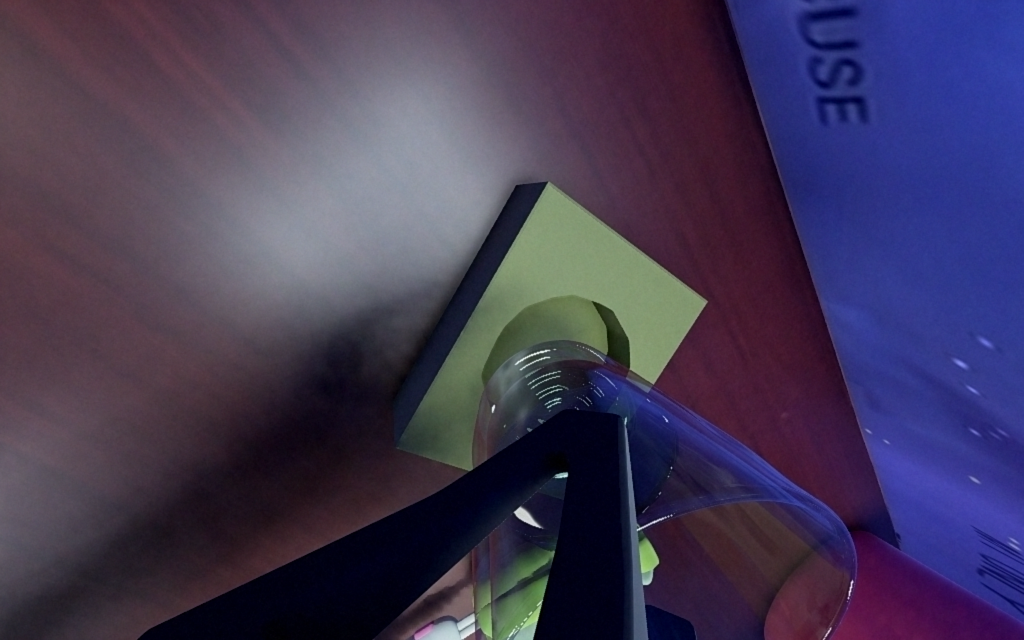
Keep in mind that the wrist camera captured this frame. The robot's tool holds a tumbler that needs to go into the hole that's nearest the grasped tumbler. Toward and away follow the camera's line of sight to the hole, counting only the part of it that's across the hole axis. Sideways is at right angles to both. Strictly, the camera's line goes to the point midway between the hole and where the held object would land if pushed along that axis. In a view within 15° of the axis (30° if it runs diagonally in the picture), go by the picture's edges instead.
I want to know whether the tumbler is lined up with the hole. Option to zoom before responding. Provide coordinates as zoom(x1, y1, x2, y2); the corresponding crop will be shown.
zoom(330, 150, 820, 640)
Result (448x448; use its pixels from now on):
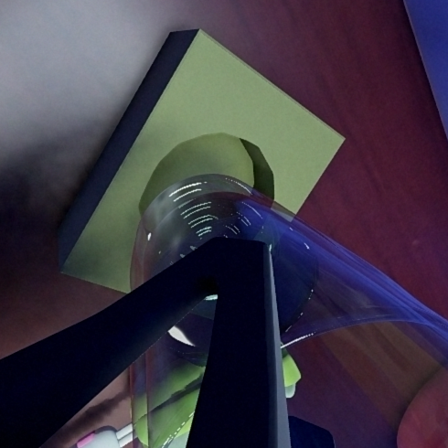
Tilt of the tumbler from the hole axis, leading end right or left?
Right
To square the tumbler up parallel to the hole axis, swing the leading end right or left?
Left
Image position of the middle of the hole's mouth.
[210, 202]
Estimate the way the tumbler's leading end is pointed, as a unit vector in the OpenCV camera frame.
[-0.20, -0.34, 0.92]
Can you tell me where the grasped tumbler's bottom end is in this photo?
[202, 234]
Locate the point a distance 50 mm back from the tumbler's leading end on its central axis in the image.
[247, 318]
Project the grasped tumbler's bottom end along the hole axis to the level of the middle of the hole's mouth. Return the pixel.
[196, 227]
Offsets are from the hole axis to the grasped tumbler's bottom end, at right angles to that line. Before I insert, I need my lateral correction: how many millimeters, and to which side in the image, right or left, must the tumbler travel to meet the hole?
12.9 mm, right
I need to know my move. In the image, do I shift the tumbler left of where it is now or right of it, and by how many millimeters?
Right of it, 12.9 mm
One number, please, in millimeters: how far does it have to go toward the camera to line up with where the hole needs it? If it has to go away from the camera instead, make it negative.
+4.9 mm
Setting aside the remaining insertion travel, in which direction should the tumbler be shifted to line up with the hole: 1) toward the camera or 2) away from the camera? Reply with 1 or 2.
1
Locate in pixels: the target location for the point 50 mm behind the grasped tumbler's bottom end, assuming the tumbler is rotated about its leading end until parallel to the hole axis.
[263, 310]
